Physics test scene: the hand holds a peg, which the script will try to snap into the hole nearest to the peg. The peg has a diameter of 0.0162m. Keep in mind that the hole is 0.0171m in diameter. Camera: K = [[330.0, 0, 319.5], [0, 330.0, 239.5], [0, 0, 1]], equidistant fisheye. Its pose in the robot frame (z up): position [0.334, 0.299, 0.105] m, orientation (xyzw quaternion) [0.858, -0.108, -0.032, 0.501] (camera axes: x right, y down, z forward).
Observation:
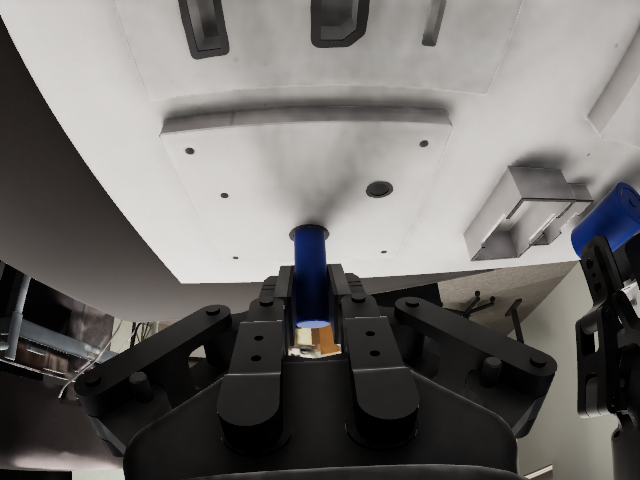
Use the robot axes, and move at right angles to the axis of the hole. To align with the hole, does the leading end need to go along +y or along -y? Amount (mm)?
-y, 2.6 mm

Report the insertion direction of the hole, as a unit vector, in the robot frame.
[0.00, 0.00, -1.00]

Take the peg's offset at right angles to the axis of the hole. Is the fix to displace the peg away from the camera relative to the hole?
Yes

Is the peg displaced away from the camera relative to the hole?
No

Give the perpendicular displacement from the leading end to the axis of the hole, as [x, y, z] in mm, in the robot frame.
[-0.6, -2.6, 0.0]

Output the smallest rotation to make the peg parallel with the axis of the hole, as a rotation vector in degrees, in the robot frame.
[-2, 0, 0]

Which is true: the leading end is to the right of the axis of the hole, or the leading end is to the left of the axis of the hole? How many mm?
0.0 mm

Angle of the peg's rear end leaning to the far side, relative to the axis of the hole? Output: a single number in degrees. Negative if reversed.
2

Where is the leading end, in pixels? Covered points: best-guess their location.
x=309, y=233

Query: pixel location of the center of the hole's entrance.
x=309, y=235

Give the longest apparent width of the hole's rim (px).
32 px

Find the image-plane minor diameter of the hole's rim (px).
16 px

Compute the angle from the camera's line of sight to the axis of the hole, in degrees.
59°

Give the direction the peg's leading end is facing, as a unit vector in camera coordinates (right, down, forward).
[-0.05, -0.88, 0.47]

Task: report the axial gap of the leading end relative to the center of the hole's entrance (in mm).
0.4 mm

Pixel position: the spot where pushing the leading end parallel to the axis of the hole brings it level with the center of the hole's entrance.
x=309, y=232

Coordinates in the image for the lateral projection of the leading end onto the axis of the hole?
x=309, y=235
